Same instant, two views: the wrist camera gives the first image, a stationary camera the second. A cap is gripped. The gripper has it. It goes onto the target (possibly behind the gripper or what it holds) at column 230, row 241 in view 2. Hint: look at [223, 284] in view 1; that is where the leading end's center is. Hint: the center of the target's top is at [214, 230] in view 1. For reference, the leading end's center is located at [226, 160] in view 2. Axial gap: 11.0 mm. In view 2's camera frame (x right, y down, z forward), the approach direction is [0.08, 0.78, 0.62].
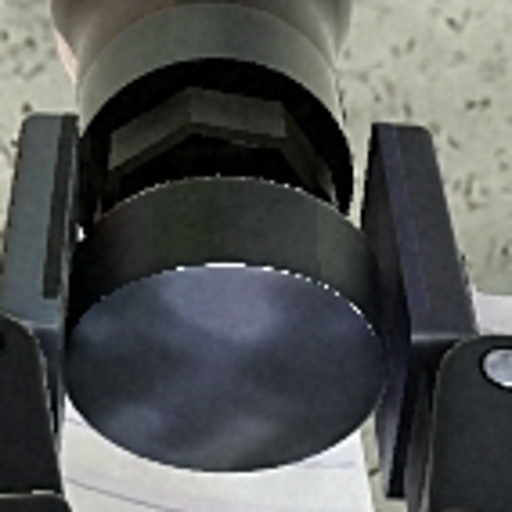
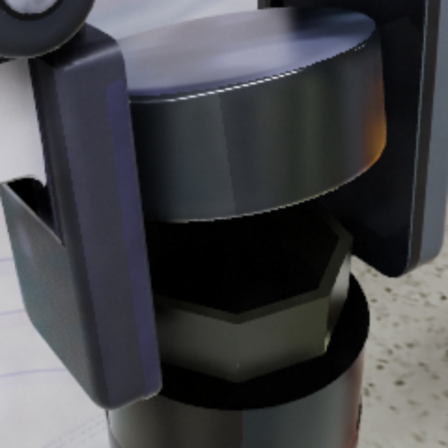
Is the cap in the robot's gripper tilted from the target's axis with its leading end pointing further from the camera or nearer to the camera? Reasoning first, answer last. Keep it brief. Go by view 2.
If it were straight, the cap would be seen about 57° from end-on
It's seen about 71° from end-on
Its rear end leans 71 - 57 = 14° further from the camera, so its leading end points nearer to the camera
So: nearer
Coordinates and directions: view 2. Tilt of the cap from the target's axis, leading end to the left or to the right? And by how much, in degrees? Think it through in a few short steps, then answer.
Leading end at [226, 160]
10 mm back along its center line: [213, 67]
If it were straight, that would be at [226, 74]
The difference has a component of 13.1 px to the left
At about 10.09 px/mm, that's 13.1 / 10.09 = 1.3 mm
Its rear end leans asin(1.3 / 10) = 7° that way, so its leading end points to the right
So: right, 7°
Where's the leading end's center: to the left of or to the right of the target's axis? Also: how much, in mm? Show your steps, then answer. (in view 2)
Leading end at [226, 160], target at [230, 241]
Gap along the axis ≈ 11.0 mm
Pushed straight on, it lands at [226, 243]
Its miss has a component of 3.8 px to the left
Scale that way ≈ 8.86 px/mm
Offset = 3.8 / 8.86 = 0.4 mm
So: left, 0.4 mm
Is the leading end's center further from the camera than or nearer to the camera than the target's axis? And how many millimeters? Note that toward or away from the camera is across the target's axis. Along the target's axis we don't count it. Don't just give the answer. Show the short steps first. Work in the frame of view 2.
View 2: leading end at [226, 160], target at [230, 241]
View 1: leading end at [223, 284], target at [214, 230]
Let g be the gap along the axis, d the offset away from view 2's camera, and s the offset to the right in view 2
s ≈ -0.4 mm
In view 2 it looks 8.5 mm out along the axis: 0.79 g + 0.62 d = 8.5
In view 1 it looks 0.5 mm across the axis (right is positive): -0.64 d - 0.76 s = 0.5
Solving: g = 11.0 mm, d = -0.3 mm
So: nearer, 0.3 mm
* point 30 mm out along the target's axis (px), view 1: [225, 394]
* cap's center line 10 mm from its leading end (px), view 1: [223, 359]
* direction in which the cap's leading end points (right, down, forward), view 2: [0.18, 0.90, 0.40]
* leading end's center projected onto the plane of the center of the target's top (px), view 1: [219, 230]
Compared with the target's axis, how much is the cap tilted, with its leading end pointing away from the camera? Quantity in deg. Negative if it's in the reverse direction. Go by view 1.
-15
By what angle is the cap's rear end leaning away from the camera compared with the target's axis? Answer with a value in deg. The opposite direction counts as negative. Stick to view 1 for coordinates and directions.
+15
